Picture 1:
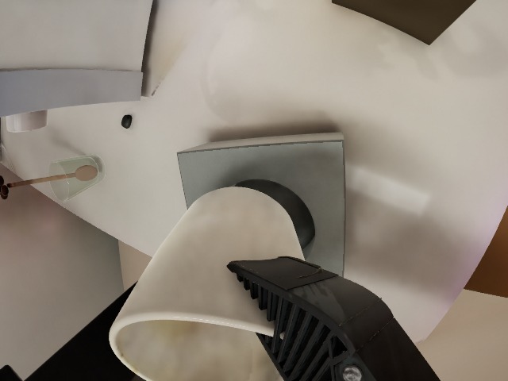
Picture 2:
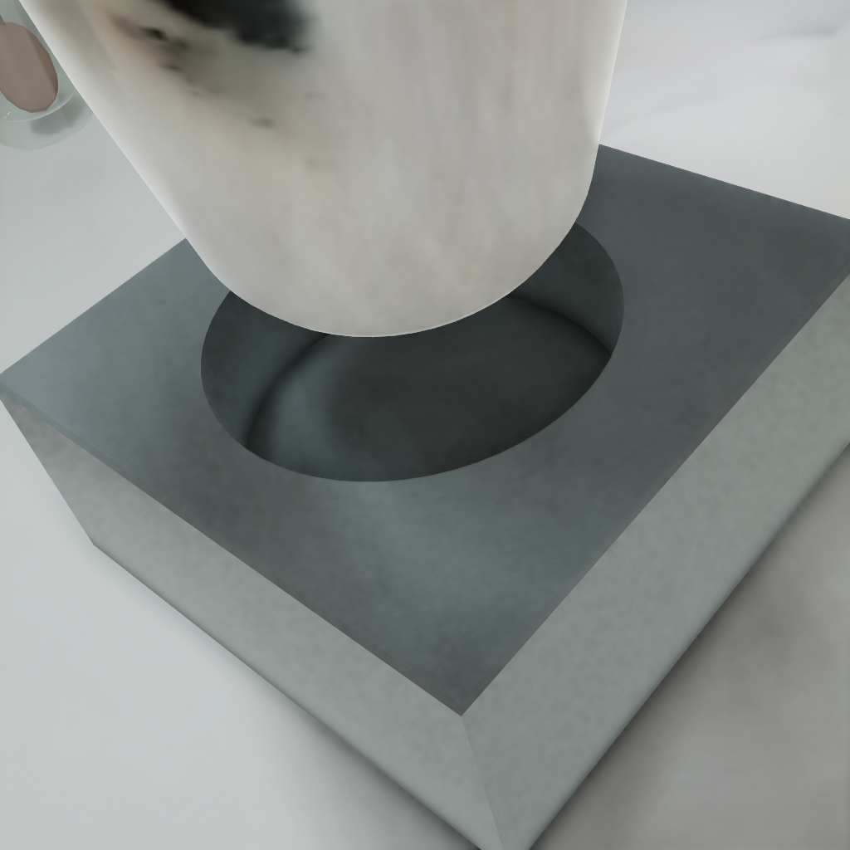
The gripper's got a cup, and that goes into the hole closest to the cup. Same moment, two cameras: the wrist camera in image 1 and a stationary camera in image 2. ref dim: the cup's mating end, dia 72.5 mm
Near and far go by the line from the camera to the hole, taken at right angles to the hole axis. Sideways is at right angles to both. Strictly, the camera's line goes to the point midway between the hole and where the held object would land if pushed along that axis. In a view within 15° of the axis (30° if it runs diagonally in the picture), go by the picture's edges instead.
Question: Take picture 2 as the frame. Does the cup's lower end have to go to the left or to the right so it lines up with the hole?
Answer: Left
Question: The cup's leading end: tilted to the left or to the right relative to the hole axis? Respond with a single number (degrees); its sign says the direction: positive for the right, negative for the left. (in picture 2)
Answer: -1
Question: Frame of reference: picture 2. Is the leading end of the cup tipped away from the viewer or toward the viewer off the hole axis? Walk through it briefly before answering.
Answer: If it were straight, the cup would be seen about 58° from end-on
It's seen about 40° from end-on
Its back end leans 58 - 40 = 18° toward the viewer, so its leading end points away from the viewer
Answer: Away
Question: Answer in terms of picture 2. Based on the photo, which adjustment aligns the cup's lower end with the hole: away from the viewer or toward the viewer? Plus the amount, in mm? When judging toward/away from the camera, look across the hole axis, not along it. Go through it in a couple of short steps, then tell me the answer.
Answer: Picture 2: leading end at (387, 173), hole at (407, 318)
Picture 1: leading end at (238, 233), hole at (261, 231)
Let g be the gap along the axis, d the offset away from picture 2's camera, and s the offset to the right in picture 2
s ≈ 2.7 mm
In picture 2 it looks 24.0 mm out along the axis: 0.77 g + 0.64 d - 0.01 s = 24.0
In picture 1 it looks -10.8 mm across the axis (right is positive): -1.0 d + 0.05 s = -10.8
Solving: g = 22.1 mm, d = 10.9 mm
Answer: Toward, 10.9 mm
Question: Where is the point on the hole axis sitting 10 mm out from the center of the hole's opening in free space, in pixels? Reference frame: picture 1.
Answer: (256, 237)
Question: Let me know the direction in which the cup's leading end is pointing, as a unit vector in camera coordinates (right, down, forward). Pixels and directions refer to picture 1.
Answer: [0.05, -0.46, 0.89]
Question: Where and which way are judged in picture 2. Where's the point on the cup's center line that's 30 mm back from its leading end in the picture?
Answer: (357, 37)
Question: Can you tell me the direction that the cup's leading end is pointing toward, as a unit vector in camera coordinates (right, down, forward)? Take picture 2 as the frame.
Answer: [0.11, 0.45, 0.89]
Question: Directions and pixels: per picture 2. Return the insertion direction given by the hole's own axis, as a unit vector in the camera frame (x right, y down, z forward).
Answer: [0.18, 0.68, 0.71]
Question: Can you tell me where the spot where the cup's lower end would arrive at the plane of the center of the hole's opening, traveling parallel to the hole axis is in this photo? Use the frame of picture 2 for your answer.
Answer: (412, 277)
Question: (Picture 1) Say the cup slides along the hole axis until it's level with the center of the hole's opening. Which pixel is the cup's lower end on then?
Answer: (250, 219)
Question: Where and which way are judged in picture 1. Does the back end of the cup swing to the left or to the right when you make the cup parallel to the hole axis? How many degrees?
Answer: Left, 17°
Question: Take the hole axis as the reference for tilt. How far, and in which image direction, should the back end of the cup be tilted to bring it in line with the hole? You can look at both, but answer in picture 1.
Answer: 17° to the left
